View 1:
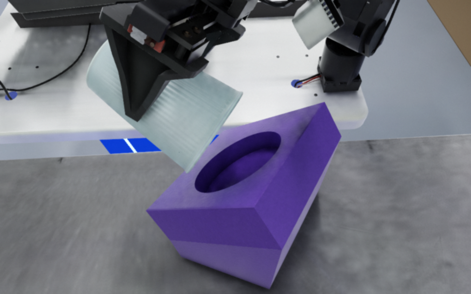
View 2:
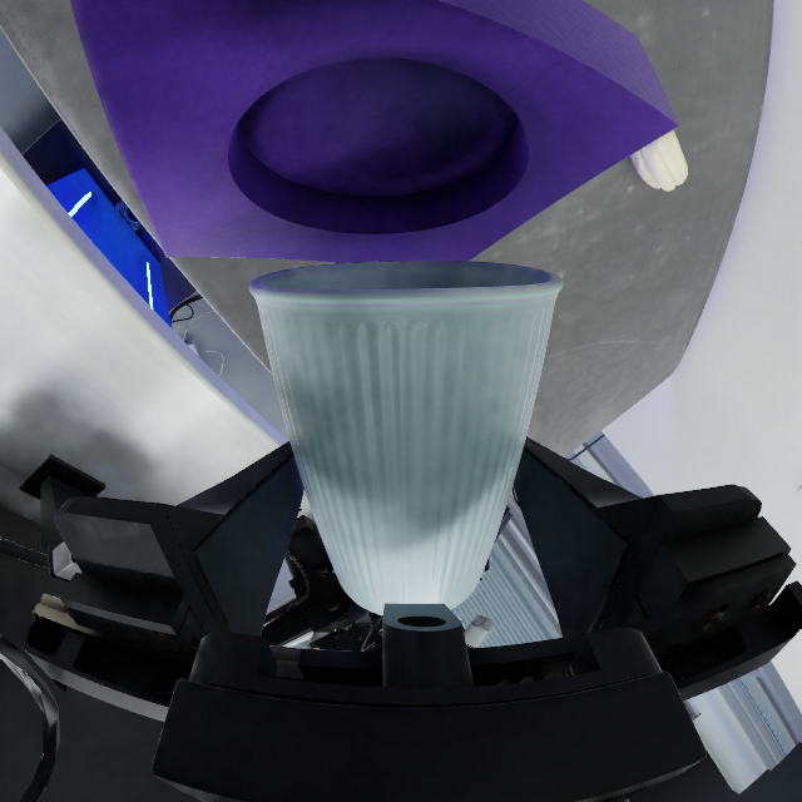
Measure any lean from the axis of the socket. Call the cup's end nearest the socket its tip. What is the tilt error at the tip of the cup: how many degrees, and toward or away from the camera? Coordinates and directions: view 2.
26° toward the camera
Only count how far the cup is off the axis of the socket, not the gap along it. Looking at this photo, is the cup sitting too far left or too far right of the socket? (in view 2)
It's sitting too far right.
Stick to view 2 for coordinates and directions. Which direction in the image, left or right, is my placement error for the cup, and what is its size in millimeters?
Right, 7.3 mm
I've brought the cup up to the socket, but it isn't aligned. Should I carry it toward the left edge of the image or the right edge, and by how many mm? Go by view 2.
The left edge, 7.3 mm
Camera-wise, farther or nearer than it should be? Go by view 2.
Nearer
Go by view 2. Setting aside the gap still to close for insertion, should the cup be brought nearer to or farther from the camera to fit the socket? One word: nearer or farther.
farther
